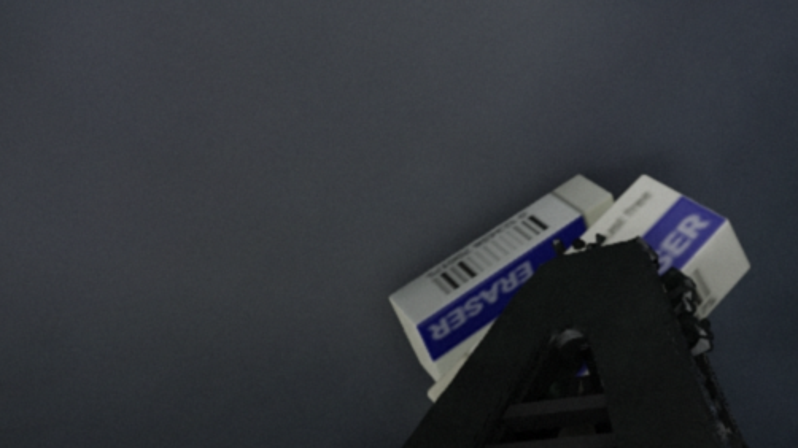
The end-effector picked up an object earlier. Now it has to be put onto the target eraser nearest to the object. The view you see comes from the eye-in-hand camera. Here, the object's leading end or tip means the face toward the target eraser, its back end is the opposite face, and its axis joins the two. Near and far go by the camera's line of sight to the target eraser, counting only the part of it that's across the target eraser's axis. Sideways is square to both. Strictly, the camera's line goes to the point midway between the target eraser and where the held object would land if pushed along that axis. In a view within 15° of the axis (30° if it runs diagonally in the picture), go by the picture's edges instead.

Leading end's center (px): (555, 298)
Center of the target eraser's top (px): (532, 292)
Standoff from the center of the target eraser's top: 26 mm
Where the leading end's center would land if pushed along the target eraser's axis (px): (467, 225)
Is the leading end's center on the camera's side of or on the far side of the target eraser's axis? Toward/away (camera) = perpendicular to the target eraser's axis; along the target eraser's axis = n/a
Camera's side
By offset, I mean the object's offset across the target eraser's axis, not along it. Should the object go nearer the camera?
No
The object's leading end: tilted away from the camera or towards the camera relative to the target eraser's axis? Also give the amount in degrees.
1° towards
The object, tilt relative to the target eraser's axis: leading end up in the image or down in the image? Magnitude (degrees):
1° down
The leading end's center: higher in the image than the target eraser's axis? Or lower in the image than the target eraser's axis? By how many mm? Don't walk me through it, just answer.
2 mm higher
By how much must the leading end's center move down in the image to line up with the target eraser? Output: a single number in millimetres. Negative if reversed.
+2
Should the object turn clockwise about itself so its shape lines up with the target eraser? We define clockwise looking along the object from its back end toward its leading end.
Yes
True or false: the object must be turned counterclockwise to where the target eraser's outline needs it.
False
